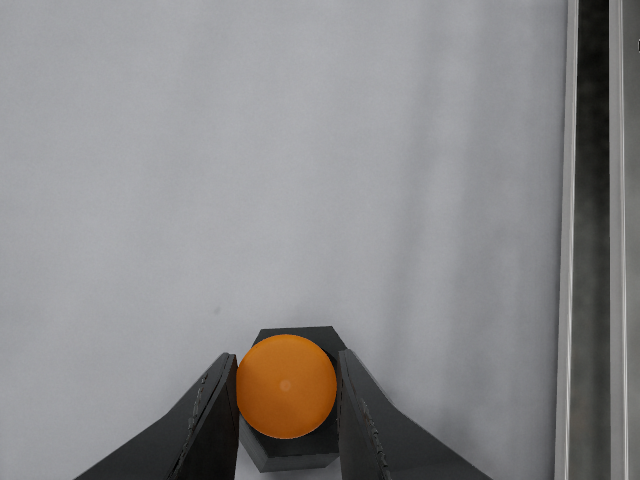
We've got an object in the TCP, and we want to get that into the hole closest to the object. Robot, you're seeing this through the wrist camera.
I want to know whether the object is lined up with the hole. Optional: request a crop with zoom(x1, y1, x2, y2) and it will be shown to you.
zoom(160, 250, 390, 480)
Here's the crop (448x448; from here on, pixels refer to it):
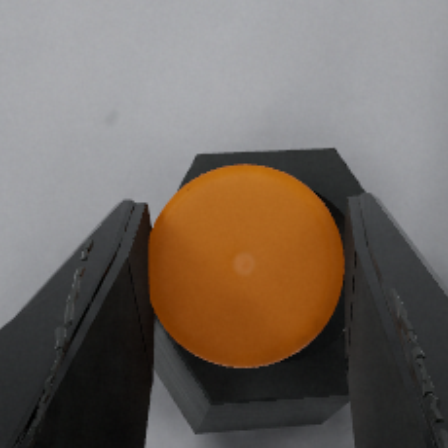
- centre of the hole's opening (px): (276, 269)
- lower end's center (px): (248, 267)
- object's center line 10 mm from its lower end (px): (244, 264)
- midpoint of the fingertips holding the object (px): (243, 185)
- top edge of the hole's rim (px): (277, 181)
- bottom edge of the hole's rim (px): (275, 362)
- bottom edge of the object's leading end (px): (247, 366)
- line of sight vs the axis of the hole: 14°
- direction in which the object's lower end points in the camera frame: [0.00, 0.24, 0.97]
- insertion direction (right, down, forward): [-0.14, 0.41, 0.90]
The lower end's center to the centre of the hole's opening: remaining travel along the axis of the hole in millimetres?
Hard to tell from nearly end-on: roughly 9 to 28 mm. A look from the side would settle it.
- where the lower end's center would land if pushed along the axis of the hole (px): (237, 294)
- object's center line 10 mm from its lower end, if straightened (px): (257, 246)
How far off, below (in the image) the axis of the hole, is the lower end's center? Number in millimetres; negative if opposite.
3.1
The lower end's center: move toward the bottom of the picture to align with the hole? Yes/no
no
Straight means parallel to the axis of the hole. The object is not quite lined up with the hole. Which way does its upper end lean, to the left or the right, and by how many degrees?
To the left, 8°
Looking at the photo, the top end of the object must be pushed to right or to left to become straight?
right
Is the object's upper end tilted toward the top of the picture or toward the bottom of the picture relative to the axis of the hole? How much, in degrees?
down, 10°
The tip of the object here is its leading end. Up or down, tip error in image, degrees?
Up 10°
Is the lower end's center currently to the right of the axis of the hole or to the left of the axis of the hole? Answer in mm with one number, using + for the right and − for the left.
-4.7
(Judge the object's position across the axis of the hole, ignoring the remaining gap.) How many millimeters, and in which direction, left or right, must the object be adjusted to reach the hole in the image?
4.7 mm, right
